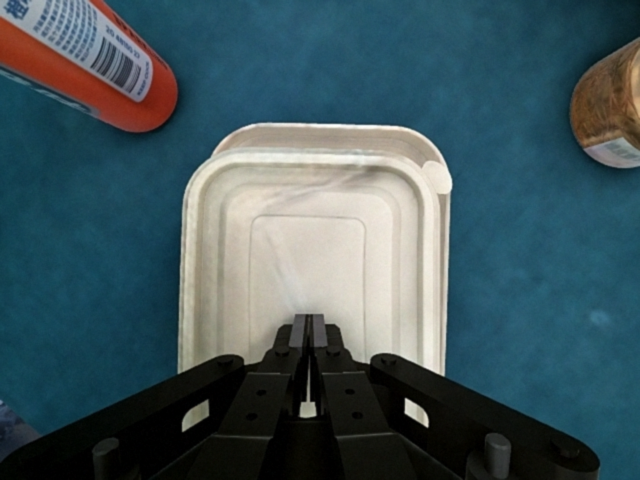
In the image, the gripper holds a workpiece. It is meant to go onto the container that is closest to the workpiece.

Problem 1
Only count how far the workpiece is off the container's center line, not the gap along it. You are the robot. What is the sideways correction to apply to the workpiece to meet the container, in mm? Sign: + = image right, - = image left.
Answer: +6 mm
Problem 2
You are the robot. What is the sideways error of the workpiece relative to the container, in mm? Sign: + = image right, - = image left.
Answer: -6 mm
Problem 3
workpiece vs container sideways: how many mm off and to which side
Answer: 6 mm, left
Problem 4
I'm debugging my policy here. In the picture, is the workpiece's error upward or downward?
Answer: Downward
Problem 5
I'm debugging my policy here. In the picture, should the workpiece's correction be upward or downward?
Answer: Upward
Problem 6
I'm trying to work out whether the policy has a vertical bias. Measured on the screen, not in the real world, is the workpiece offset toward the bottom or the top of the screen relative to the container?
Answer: Bottom
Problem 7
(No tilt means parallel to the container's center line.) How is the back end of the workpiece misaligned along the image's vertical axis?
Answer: Tilted up
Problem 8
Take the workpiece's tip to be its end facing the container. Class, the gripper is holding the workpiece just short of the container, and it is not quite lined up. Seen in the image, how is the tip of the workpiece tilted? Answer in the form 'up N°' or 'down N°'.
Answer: down 3°
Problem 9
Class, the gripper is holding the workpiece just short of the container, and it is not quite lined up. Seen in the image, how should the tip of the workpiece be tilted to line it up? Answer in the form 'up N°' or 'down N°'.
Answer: up 3°
